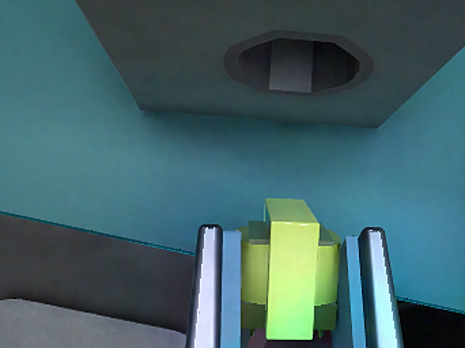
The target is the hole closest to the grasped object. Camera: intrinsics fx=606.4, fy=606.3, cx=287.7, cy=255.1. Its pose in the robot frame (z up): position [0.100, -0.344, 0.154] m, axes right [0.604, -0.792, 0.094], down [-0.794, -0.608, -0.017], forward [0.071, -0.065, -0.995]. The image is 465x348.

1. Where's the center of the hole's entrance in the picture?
[297, 68]

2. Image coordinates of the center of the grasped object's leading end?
[289, 209]

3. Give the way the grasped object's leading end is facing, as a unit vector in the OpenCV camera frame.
[0.05, -0.97, -0.24]

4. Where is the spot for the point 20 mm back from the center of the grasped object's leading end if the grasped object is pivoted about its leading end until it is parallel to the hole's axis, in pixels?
[283, 319]

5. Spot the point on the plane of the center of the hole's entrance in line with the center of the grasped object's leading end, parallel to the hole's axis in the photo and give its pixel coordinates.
[297, 64]

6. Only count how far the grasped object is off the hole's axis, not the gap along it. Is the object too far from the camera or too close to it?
Too close to the camera, by 2.4 mm.

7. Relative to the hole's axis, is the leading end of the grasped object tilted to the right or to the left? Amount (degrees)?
0°

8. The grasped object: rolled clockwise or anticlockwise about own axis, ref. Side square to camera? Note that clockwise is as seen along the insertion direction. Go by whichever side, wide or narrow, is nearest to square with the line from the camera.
Clockwise

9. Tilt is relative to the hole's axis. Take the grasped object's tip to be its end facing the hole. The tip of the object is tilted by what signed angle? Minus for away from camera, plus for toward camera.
+15°

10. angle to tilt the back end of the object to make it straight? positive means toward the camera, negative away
+15°

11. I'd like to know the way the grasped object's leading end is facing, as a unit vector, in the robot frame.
[0.78, 0.57, 0.26]

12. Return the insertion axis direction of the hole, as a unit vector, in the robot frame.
[0.83, 0.56, 0.00]

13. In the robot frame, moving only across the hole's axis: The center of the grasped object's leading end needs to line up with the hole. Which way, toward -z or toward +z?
-z
